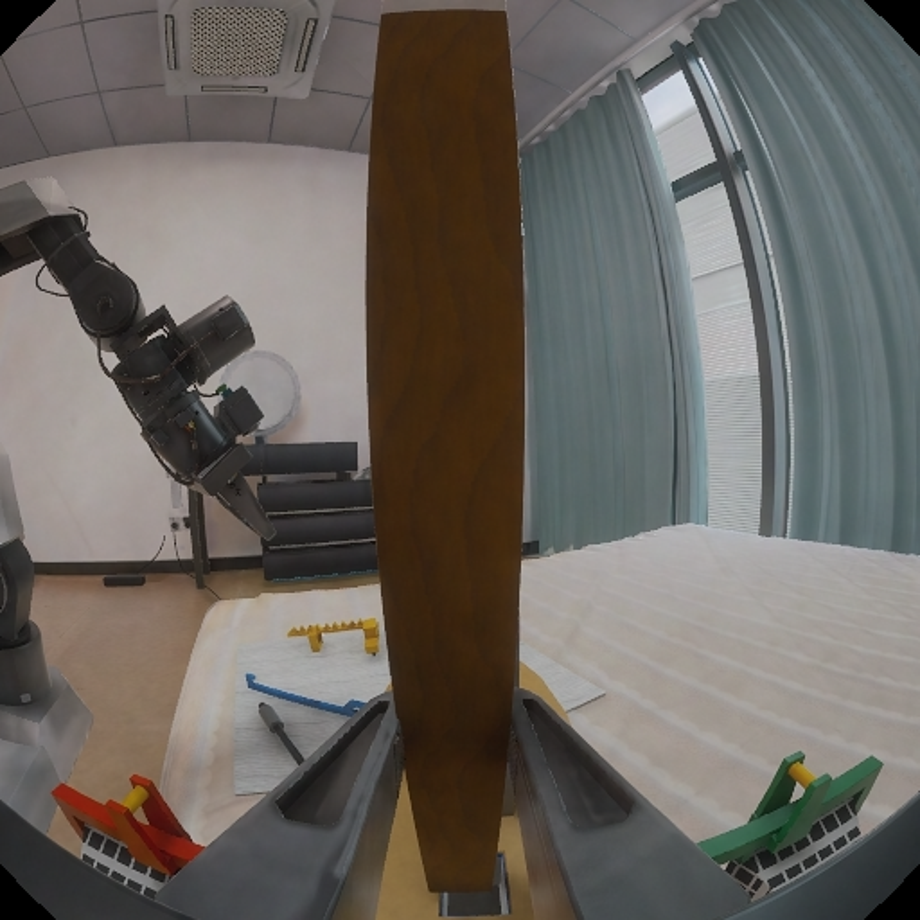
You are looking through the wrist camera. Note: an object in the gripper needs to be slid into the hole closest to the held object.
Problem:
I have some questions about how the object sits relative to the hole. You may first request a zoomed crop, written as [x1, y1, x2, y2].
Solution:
[340, 640, 620, 920]
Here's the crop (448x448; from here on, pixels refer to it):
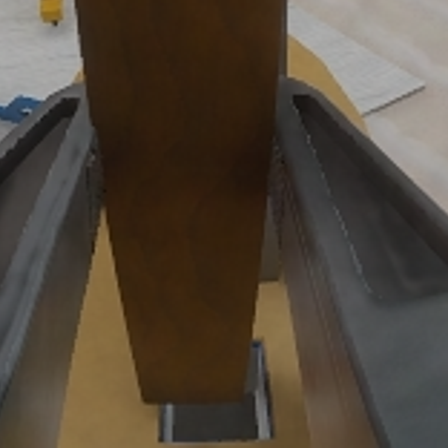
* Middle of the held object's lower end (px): [192, 367]
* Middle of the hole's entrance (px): [215, 388]
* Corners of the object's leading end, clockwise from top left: [147, 330], [237, 329], [242, 404], [144, 405]
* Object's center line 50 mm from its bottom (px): [189, 272]
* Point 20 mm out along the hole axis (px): [214, 346]
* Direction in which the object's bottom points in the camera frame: [0.01, 0.98, 0.21]
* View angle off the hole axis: 31°
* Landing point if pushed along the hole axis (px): [193, 373]

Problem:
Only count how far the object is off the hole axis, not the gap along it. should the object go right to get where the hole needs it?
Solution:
yes

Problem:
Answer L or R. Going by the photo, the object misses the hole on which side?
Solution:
L

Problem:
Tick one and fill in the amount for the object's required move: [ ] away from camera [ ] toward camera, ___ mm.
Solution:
Toward camera, 5.0 mm

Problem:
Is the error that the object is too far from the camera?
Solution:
Yes

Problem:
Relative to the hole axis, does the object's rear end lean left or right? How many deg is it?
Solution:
Right, 1°

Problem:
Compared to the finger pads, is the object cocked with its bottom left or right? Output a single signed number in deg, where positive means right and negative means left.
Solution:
0

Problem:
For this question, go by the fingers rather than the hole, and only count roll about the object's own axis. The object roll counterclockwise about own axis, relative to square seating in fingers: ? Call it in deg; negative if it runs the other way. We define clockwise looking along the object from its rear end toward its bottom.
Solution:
0

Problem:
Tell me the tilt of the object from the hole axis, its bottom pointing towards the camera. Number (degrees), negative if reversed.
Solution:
-10
